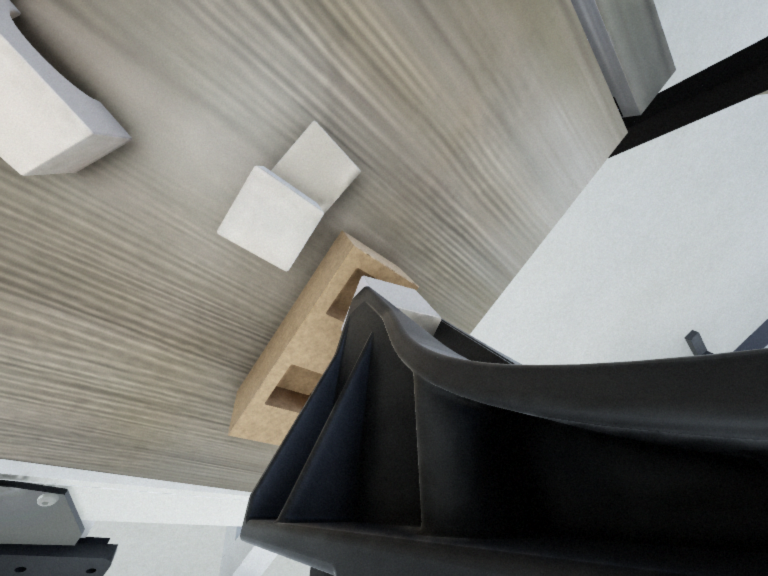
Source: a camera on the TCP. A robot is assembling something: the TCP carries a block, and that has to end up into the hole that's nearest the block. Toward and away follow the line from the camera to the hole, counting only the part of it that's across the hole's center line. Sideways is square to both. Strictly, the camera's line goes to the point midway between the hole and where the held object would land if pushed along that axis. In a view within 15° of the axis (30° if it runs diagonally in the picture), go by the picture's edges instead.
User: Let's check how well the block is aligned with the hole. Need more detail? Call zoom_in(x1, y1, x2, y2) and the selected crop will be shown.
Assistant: zoom_in(250, 210, 410, 370)
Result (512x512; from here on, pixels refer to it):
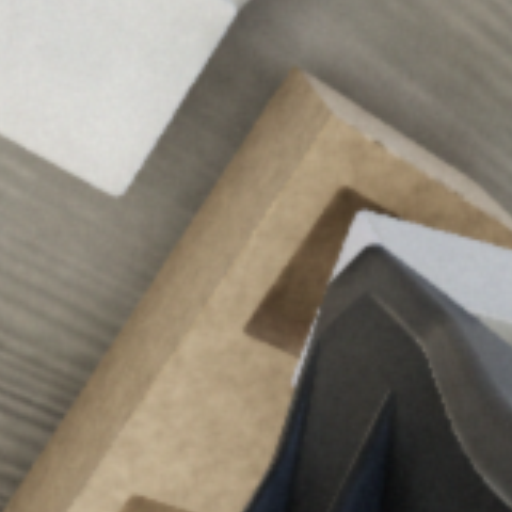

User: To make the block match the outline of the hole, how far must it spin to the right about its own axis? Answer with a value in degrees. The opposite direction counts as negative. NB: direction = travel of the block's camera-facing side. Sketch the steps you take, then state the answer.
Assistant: Across its leading end, its midline runs from (378, 400) to (448, 231)
Matched to the hole, that would run from (357, 393) to (469, 240)
So it's rolled about 14° to the left
Answer: 14

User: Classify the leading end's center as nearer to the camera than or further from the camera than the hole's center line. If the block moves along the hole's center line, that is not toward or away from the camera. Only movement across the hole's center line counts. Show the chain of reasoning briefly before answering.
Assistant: Leading end at (412, 318), hole at (364, 297)
Gap along the axis ≈ 17.9 mm
Pushed straight in, it lands at (382, 269)
Its miss has a component of 14.3 px nearer to the camera
Scale that way ≈ 5.14 px/mm
Offset = 14.3 / 5.14 = 2.8 mm
Answer: nearer

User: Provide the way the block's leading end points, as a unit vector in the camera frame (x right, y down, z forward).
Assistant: [-0.28, -0.39, 0.87]

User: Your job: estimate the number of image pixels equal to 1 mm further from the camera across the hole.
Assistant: 5.1
